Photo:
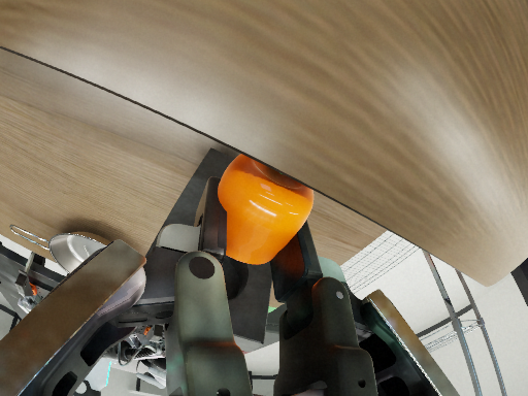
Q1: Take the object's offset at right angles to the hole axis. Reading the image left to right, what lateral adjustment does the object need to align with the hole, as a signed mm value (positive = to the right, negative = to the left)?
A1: -1.8 mm

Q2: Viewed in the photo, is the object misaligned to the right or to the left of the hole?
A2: Right

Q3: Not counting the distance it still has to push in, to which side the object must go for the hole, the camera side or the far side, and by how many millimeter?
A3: To the far side, 2.0 mm.

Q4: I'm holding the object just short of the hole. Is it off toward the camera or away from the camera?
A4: It's off toward the camera.
